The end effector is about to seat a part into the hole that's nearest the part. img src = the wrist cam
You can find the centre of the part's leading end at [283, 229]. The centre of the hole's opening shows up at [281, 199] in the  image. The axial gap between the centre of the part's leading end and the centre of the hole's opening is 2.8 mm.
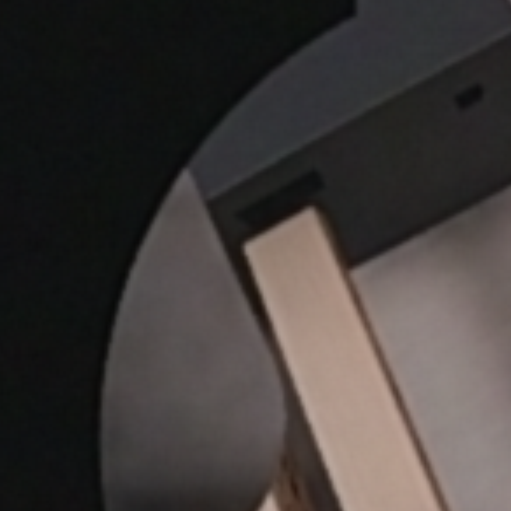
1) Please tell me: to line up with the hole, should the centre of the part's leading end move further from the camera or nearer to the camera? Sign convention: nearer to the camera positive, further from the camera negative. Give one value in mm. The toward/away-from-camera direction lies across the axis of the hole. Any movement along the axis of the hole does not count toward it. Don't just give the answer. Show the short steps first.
Leading end at [283, 229], hole at [281, 199]
Gap along the axis ≈ 2.8 mm
Pushed straight in, it lands at [279, 218]
Its miss has a component of 16.1 px further from the camera
Scale that way ≈ 2.48 px/mm
Offset = 16.1 / 2.48 = 6.5 mm
Final answer: 6.5
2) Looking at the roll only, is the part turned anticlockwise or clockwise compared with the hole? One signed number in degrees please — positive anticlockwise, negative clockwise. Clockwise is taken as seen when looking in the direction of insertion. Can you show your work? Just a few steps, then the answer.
Across its leading end, its midline runs from [249, 248] to [318, 209]
Matched to the hole, that would run from [248, 248] to [319, 209]
So it's rolled about 1° anticlockwise
Final answer: 1
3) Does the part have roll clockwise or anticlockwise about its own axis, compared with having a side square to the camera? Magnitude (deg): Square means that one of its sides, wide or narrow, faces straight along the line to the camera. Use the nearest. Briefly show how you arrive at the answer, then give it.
Across its leading end, its midline runs from [249, 248] to [318, 209]
Square to the camera, that would run from [245, 244] to [321, 214]
So it's rolled about 16° anticlockwise
Final answer: anticlockwise, 16 degrees
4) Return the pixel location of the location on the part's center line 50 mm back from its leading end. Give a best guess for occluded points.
[372, 451]
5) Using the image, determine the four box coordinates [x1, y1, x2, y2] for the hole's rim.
[232, 168, 330, 229]
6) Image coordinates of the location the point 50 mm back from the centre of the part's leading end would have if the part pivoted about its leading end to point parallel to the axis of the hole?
[371, 450]
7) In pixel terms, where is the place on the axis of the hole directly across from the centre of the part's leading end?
[286, 211]
